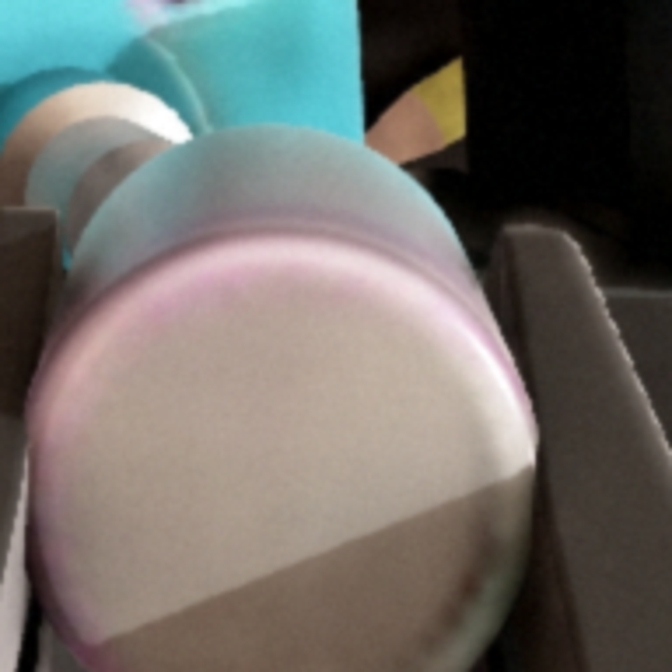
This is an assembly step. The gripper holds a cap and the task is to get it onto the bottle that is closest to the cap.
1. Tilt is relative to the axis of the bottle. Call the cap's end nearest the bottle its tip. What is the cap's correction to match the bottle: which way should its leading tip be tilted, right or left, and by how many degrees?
Left, 18 degrees
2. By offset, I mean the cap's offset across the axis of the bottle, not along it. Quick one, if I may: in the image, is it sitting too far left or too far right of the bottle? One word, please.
right
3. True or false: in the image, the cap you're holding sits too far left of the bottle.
False
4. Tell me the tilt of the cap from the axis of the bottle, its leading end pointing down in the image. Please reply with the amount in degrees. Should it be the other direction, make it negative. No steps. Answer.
-2
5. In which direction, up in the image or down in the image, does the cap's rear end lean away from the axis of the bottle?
down
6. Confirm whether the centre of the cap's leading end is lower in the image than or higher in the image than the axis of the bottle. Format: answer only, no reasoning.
lower
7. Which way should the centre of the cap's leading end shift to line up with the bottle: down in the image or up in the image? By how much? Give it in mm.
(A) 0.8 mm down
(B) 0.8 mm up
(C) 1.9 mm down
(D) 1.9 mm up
D
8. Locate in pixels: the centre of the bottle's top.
(147, 224)
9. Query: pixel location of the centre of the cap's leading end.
(269, 332)
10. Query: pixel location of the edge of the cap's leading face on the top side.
(269, 123)
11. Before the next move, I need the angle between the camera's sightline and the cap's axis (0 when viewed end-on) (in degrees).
16
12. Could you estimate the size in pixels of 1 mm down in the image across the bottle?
16.9
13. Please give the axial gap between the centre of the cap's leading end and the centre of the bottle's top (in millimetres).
19.3
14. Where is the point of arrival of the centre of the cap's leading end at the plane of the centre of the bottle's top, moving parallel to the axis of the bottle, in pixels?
(161, 255)
